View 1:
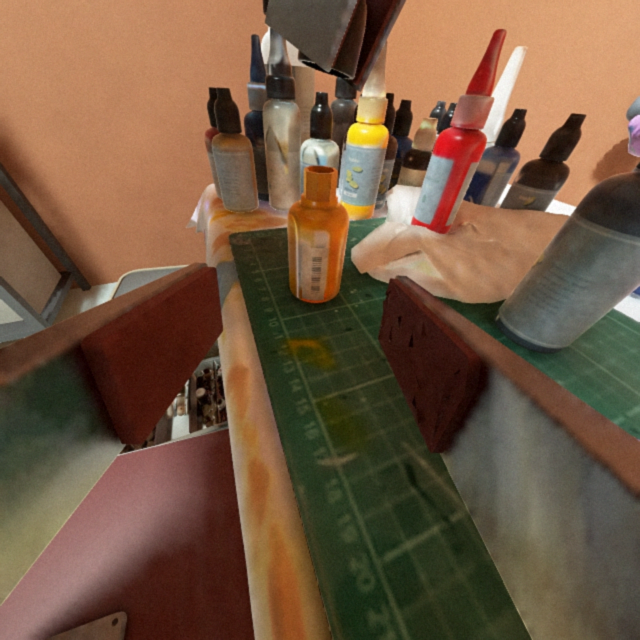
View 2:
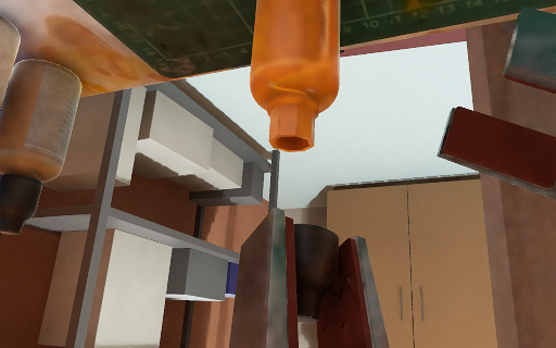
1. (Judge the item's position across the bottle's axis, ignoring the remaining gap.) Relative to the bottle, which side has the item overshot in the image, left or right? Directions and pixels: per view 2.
Right
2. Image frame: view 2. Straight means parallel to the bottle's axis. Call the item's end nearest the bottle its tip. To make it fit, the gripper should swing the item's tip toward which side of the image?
Left
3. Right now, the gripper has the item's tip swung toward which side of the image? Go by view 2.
Right
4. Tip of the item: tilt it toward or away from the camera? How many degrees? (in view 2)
Toward, 10°
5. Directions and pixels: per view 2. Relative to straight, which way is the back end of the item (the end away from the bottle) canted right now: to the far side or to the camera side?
Camera side
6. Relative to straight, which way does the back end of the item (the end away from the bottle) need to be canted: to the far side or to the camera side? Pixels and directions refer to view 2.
Far side
